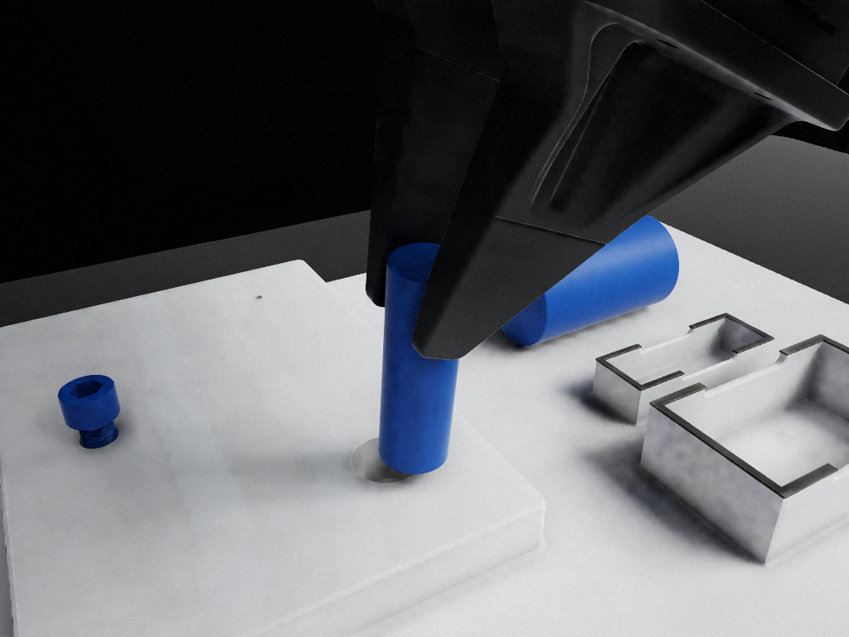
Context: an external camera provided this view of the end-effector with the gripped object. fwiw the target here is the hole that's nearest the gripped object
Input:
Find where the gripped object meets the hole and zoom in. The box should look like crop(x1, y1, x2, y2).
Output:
crop(190, 210, 580, 600)
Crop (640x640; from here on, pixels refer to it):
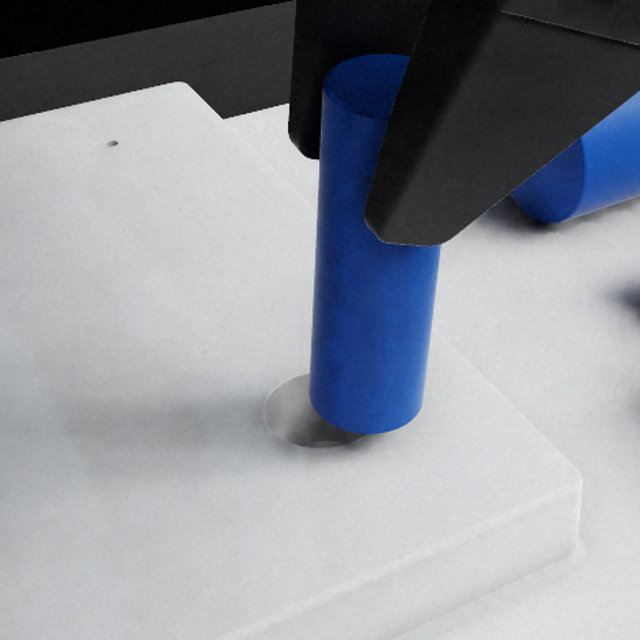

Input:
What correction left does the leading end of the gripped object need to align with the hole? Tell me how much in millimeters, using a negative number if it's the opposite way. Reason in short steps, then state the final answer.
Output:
Leading end at (366, 395), hole at (322, 407)
Gap along the axis ≈ 5.4 mm
Pushed straight in, it lands at (366, 425)
Its miss has a component of 43.7 px right
Scale that way ≈ 6.95 px/mm
Offset = 43.7 / 6.95 = 6.3 mm
Answer: 6.3

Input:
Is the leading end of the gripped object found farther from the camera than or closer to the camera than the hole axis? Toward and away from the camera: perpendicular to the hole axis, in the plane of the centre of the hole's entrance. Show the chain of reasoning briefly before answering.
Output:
Leading end at (366, 395), hole at (322, 407)
Gap along the axis ≈ 5.4 mm
Pushed straight in, it lands at (366, 425)
Its miss has a component of 19.9 px closer to the camera
Scale that way ≈ 4.57 px/mm
Offset = 19.9 / 4.57 = 4.4 mm
Answer: Closer

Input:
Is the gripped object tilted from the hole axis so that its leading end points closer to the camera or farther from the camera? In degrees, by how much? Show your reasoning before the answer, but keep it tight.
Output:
If it were straight, the gripped object would be seen about 51° from end-on
It's seen about 47° from end-on
Its upper end leans 51 - 47 = 4° closer to the camera, so its leading end points farther from the camera
Answer: Farther, 4°

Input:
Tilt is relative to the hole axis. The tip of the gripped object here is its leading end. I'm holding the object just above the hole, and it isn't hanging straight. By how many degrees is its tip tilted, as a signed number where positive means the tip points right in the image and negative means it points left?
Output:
-4°

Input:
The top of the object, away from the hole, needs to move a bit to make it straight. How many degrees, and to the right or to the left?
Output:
4° to the left

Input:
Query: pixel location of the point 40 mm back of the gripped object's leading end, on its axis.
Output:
(385, 152)

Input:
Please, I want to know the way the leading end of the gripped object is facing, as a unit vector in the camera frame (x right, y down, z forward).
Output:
[-0.07, 0.84, 0.54]

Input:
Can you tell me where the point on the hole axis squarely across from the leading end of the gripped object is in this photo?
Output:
(321, 377)

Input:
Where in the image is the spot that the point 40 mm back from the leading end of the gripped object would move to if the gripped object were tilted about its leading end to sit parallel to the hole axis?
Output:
(360, 141)
